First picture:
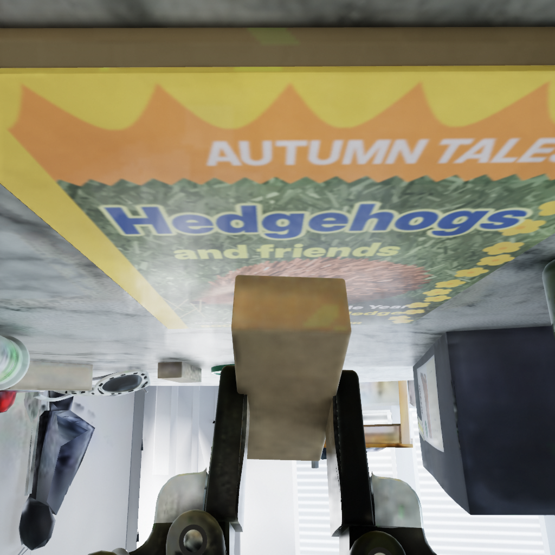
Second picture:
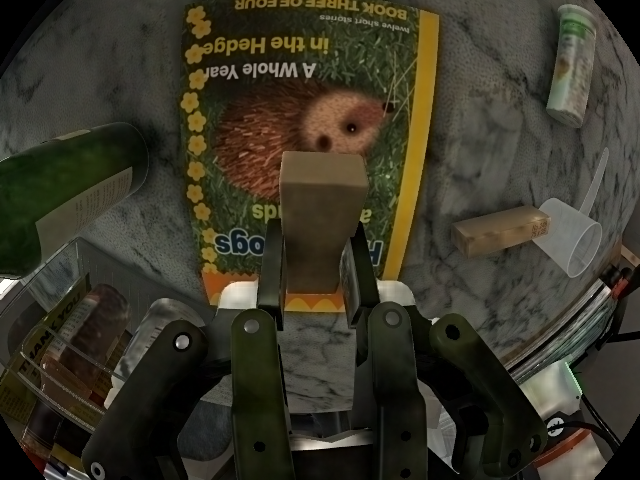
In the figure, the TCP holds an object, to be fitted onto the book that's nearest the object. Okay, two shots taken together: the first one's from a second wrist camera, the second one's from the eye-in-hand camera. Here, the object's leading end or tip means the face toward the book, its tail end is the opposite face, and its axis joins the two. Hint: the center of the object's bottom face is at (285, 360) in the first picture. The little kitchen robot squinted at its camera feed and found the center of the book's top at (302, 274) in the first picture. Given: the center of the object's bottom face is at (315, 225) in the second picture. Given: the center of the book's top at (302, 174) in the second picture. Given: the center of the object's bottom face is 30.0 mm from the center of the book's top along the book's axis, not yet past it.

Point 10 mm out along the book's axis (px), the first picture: (303, 303)
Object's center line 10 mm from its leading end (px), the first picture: (285, 391)
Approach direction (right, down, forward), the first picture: [-0.03, -0.96, 0.28]
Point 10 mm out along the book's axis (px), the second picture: (301, 179)
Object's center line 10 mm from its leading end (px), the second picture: (316, 244)
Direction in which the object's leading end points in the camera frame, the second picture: [-0.04, -0.81, 0.58]
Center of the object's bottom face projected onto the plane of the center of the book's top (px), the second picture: (314, 200)
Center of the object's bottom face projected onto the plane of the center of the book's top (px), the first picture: (282, 261)

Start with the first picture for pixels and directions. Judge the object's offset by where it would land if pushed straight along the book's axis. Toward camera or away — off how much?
14.1 mm toward the camera.

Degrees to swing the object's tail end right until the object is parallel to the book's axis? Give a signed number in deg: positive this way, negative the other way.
1.0

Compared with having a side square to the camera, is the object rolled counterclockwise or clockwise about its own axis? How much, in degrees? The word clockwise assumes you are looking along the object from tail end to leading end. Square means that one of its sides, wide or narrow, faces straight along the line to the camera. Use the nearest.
1.9 degrees clockwise

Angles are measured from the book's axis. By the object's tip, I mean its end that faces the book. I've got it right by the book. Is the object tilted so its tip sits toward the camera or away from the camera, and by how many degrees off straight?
Tip away from the camera, 24.9°

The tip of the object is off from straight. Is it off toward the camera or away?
away

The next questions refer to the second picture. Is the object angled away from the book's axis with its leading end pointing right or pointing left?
Left

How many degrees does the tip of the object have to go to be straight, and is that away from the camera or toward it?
24.8°, away from the camera

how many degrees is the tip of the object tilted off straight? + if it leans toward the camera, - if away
+24.8°

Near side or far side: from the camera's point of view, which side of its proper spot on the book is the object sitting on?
Far side

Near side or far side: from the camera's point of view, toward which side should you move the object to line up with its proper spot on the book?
Near side
